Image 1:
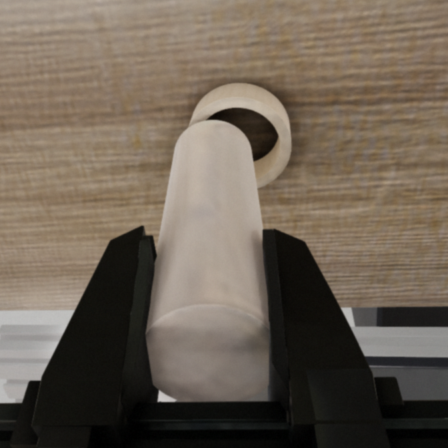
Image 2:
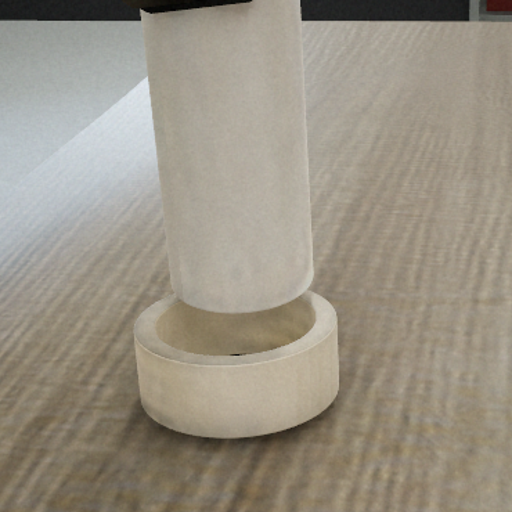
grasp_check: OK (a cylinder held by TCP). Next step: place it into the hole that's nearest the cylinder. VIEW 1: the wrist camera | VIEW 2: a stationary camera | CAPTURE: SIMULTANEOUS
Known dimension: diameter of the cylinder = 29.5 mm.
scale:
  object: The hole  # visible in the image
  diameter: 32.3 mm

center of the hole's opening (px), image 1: [237, 146]
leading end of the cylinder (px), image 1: [212, 154]
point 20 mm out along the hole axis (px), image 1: [234, 173]
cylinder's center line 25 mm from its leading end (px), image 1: [212, 189]
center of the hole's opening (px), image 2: [236, 319]
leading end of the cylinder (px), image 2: [242, 279]
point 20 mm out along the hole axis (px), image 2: [229, 227]
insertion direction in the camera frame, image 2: [0.02, 0.92, 0.39]
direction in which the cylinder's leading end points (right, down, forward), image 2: [0.01, 0.88, 0.47]
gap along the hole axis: 5.1 mm
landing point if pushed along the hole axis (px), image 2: [244, 301]
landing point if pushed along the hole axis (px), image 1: [214, 148]

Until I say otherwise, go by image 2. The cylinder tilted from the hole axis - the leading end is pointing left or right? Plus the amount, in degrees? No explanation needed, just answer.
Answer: 0.7 deg right

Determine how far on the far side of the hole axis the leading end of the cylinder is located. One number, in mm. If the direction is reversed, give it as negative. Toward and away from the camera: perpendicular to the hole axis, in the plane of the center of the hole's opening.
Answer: 9.0

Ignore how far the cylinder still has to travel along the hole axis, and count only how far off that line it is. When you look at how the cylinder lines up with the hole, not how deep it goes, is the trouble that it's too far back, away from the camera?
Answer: Yes

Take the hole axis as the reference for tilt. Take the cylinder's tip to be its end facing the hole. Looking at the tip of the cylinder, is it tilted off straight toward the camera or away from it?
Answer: Away

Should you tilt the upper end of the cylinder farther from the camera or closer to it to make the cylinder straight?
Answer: farther

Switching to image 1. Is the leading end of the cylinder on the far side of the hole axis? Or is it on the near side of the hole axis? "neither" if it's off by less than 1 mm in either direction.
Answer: far side
